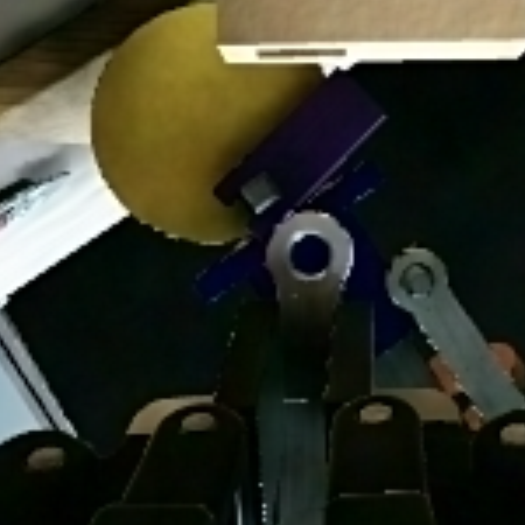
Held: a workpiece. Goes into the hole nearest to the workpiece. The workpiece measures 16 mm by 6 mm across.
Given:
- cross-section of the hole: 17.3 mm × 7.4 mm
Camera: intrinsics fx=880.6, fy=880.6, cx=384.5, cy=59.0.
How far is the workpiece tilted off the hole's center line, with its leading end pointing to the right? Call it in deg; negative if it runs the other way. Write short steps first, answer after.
Leading end at (310, 211)
50 mm back along its center line: (313, 493)
If it were straight, that would be at (313, 495)
The difference has a component of 0.1 px to the right
At about 5.6 px/mm, that's 0.1 / 5.6 = 0.0 mm
Its back end leans asin(0.0 / 50) = 0° that way
=> 0

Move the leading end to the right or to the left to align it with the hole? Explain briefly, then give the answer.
Leading end at (310, 211), hole at (300, 53)
Gap along the axis ≈ 30.3 mm
Pushed straight in, it lands at (308, 58)
Its miss has a component of 7.8 px to the right
Scale that way ≈ 5.09 px/mm
Offset = 7.8 / 5.09 = 1.5 mm
=> Left

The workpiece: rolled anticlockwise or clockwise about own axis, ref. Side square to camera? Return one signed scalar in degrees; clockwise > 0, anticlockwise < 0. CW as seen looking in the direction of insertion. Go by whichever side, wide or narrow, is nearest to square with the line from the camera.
-5

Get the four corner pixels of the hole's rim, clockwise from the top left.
(254, 49), (345, 48), (345, 57), (257, 58)

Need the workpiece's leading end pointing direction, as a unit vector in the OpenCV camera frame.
[-0.03, -0.98, 0.20]
